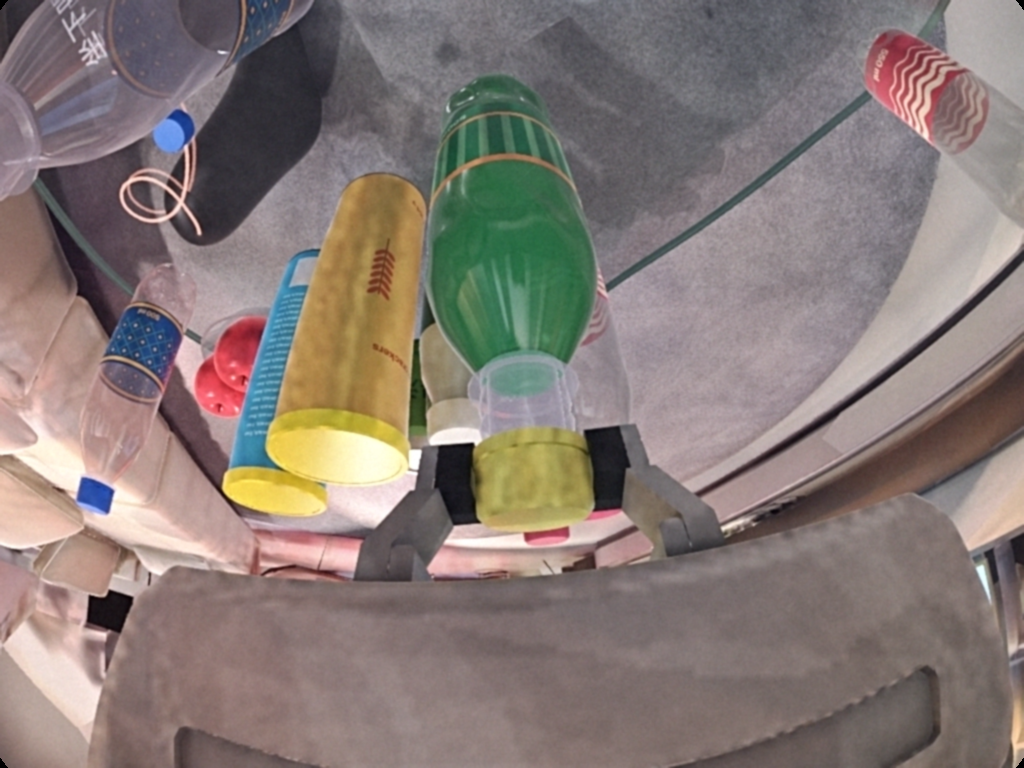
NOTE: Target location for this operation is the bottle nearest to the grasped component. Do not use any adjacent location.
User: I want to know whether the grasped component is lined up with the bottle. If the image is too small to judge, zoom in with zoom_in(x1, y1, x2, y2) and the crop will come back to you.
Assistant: zoom_in(430, 360, 620, 550)
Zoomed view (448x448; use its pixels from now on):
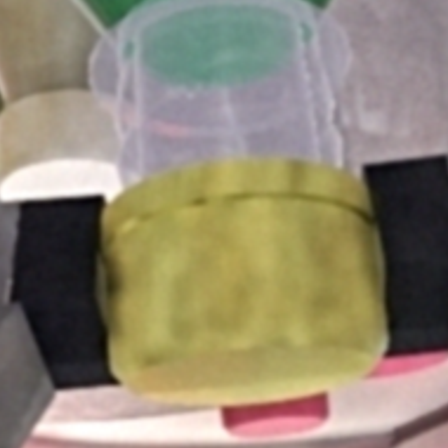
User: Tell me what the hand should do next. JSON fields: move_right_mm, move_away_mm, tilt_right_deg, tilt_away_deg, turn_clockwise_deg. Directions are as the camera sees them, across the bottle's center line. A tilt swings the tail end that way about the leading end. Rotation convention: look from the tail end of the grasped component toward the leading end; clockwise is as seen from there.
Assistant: {"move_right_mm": -0.2, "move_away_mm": 1.5, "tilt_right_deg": 0, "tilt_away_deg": -1, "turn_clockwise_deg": 0}
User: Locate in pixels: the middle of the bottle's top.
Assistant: [233, 198]
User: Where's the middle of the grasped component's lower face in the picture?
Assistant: [236, 215]
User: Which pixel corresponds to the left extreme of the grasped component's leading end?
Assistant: [103, 227]
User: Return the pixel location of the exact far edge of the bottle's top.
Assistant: [237, 239]
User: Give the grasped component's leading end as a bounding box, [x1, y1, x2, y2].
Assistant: [101, 157, 370, 261]
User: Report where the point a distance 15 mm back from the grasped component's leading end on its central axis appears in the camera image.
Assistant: [247, 341]
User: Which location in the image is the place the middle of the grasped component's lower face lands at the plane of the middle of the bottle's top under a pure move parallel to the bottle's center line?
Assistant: [234, 193]
